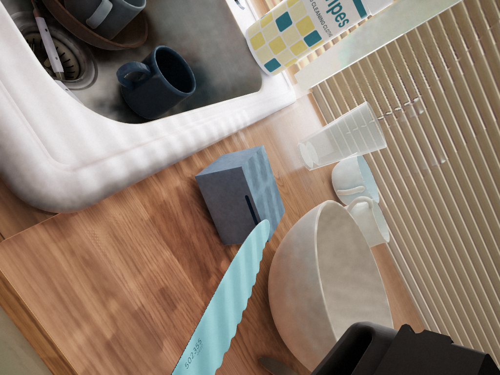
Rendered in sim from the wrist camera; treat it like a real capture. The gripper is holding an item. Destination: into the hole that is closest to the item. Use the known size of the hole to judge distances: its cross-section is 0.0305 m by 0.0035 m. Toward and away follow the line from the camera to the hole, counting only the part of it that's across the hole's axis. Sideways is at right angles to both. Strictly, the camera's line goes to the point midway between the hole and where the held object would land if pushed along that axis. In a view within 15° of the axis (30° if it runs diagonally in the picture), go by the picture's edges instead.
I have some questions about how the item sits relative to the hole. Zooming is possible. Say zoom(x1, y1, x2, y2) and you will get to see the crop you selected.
zoom(180, 180, 340, 340)
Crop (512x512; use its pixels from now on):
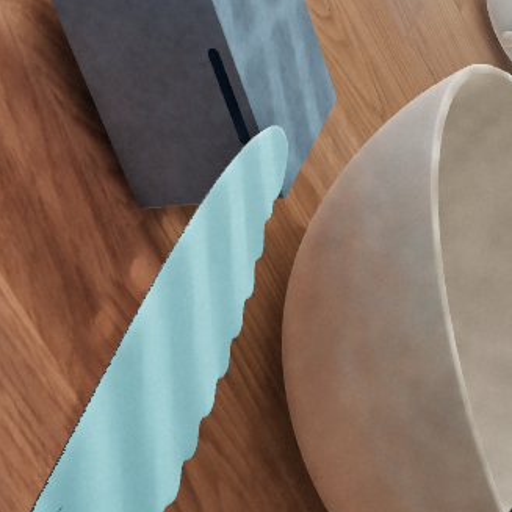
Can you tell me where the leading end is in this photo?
(284, 136)
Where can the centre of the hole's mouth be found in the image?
(229, 97)
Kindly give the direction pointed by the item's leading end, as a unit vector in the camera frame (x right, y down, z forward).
[0.35, -0.45, 0.82]
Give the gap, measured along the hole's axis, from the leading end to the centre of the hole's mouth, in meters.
0.0033 m
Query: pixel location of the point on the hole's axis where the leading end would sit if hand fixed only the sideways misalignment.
(225, 103)
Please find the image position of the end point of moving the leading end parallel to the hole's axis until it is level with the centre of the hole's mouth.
(288, 130)
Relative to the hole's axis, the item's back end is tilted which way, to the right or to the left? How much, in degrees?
right, 1 degree
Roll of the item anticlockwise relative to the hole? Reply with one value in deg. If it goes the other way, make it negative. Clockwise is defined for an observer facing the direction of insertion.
-6
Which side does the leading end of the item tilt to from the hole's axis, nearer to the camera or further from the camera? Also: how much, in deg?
nearer, 1 degree
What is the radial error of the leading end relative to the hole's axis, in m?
0.0183 m
